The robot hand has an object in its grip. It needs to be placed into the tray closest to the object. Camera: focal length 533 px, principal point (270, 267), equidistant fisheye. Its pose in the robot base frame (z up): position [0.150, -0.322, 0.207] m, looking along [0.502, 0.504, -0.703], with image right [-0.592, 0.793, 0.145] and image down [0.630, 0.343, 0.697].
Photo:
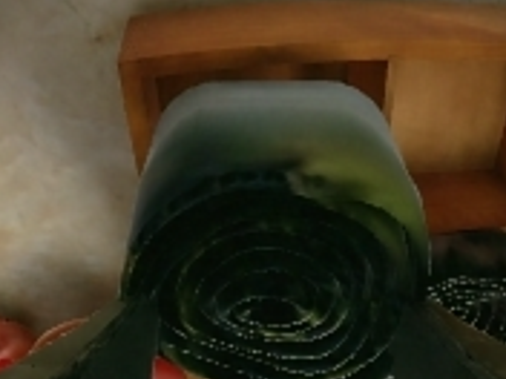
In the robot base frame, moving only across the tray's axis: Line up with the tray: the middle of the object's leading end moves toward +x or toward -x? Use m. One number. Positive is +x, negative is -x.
-0.0007

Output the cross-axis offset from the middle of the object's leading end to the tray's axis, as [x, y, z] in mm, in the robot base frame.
[-0.7, 0.5, 0.0]

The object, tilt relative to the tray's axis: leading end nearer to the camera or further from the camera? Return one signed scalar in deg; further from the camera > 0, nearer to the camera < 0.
4

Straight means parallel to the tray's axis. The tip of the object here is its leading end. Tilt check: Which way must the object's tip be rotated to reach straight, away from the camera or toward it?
The tip must be rotated 4° toward the camera.

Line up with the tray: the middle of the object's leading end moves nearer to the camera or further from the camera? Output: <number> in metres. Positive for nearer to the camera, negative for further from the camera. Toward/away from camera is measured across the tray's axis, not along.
0.0001

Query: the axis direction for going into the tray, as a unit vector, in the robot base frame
[0.00, 0.00, -1.00]

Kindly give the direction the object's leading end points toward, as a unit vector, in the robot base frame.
[-0.06, 0.15, -0.99]
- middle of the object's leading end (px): (272, 184)
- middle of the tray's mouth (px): (270, 169)
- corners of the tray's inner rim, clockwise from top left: (140, 78), (389, 59), (367, 240), (174, 262)
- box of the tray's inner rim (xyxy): [140, 59, 389, 262]
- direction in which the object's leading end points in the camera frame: [0.01, -0.68, 0.74]
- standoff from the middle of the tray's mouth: 0.0090 m
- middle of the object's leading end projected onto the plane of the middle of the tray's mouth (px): (268, 169)
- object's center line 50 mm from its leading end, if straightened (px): (298, 288)
